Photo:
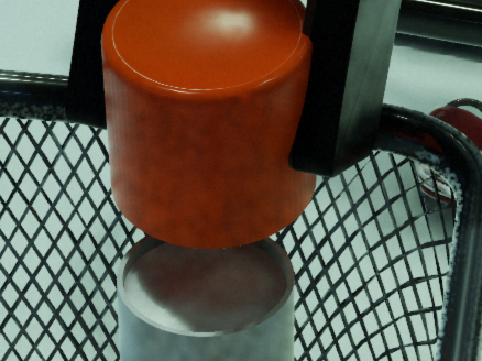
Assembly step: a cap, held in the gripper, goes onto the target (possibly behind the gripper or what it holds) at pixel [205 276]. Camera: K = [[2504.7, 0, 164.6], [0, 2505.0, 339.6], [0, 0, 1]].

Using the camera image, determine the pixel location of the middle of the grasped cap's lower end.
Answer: (213, 179)
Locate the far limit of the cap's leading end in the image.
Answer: (212, 112)
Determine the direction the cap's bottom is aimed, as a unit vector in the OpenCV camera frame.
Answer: [0.04, 0.70, 0.71]
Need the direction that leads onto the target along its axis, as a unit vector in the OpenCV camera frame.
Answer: [0.02, 0.74, 0.67]
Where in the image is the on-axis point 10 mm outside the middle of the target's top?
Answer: (204, 217)
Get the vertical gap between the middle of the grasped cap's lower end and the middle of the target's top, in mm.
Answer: 10.1
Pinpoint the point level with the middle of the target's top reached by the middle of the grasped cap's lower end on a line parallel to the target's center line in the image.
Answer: (214, 238)
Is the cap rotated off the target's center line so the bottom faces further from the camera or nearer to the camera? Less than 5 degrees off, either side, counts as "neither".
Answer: neither
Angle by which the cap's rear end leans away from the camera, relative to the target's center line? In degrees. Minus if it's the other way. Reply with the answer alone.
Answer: -3.6
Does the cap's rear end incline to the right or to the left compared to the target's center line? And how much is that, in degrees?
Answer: 1.3 degrees left
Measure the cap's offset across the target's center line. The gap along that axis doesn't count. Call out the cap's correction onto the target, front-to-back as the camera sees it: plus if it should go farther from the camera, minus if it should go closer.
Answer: -7.7 mm
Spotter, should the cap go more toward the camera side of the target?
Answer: Yes
